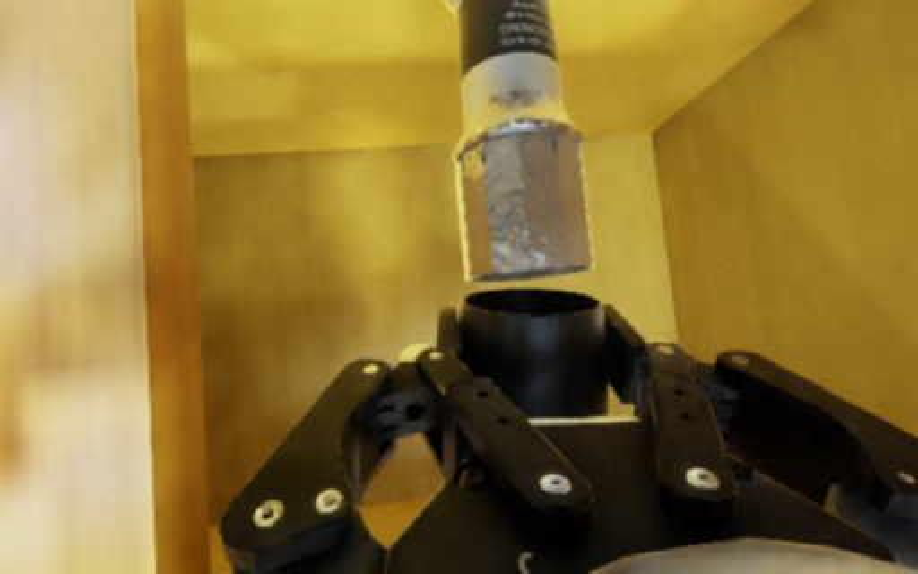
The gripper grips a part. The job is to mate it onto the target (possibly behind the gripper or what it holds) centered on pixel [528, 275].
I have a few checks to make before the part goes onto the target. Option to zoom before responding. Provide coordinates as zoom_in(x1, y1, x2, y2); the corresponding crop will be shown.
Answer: zoom_in(410, 260, 640, 490)
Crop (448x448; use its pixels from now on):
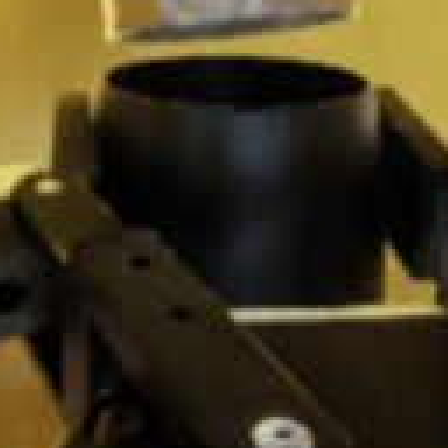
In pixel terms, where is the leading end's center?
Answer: (233, 76)
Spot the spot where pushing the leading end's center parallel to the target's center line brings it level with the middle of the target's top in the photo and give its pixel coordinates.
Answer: (227, 25)
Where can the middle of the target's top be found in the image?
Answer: (230, 29)
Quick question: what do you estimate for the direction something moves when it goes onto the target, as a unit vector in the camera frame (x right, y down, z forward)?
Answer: [-0.09, -0.99, 0.07]
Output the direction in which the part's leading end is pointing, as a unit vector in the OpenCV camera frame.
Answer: [-0.01, -0.98, -0.17]
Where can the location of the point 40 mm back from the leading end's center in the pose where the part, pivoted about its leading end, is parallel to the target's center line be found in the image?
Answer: (255, 291)
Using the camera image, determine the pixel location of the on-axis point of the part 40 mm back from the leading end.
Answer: (230, 274)
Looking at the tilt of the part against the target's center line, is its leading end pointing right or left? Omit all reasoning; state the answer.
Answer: Right
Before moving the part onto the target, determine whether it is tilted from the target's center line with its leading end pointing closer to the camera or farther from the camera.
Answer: Closer
